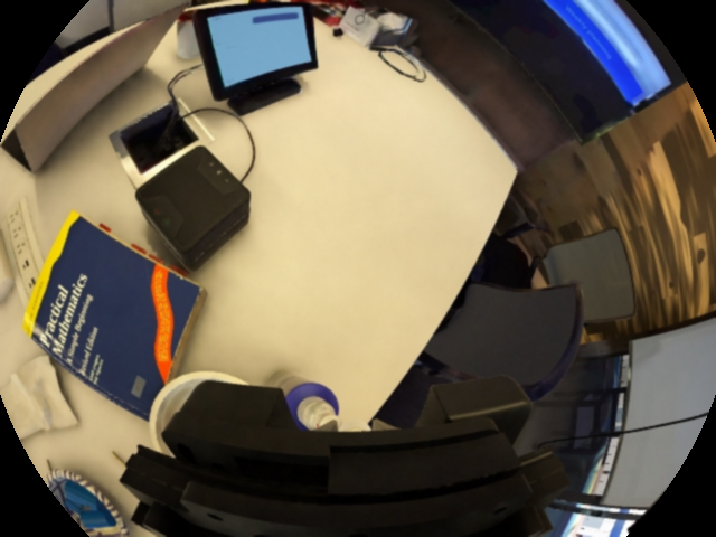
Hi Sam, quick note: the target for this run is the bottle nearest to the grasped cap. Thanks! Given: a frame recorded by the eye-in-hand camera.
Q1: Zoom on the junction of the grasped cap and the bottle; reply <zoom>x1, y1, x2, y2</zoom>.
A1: <zoom>290, 360, 410, 480</zoom>
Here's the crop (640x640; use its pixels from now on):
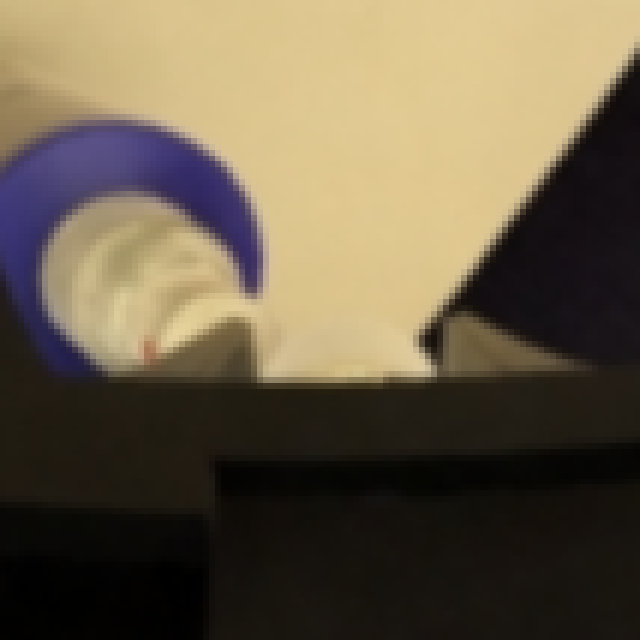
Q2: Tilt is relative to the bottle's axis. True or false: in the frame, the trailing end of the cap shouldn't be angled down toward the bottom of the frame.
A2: False
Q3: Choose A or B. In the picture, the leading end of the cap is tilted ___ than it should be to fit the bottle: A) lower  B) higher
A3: A
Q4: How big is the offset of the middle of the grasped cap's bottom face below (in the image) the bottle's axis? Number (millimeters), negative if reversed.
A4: +2.7
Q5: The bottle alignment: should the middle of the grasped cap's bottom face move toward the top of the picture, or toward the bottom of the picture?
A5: up
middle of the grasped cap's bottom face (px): (350, 402)
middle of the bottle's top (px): (223, 354)
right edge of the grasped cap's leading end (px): (441, 395)
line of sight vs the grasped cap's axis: 11°
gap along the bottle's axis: 17.5 mm
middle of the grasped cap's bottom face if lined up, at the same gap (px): (274, 391)
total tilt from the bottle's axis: 26°
